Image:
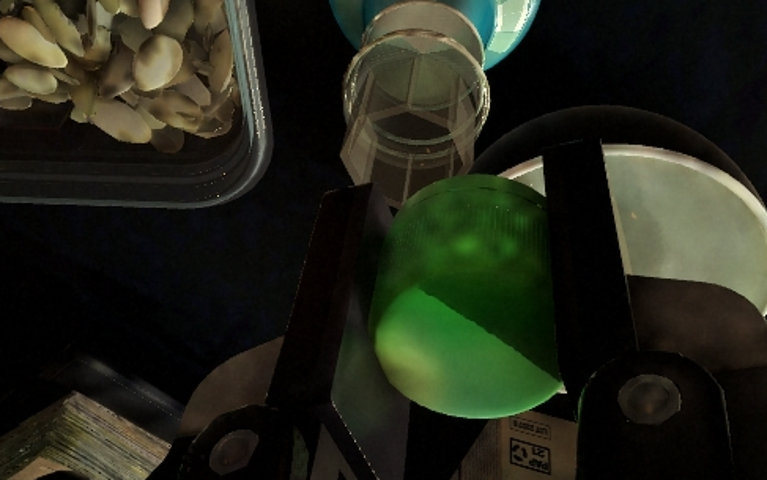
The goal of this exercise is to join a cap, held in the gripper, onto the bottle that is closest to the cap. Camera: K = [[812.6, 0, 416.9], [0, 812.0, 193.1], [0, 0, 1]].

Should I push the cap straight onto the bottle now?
Not yet. Tilt the cap's rear end 5 degrees away from the viewer, pivoting on its leading end. Shift the cap 12 mm to the left. Then guide it straight on.
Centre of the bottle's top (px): (406, 159)
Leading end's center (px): (479, 251)
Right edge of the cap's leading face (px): (572, 262)
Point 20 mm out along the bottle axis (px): (392, 245)
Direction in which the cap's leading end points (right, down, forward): [0.10, -0.55, 0.83]
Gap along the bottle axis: 21 mm
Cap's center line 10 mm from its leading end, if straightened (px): (477, 305)
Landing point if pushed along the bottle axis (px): (481, 161)
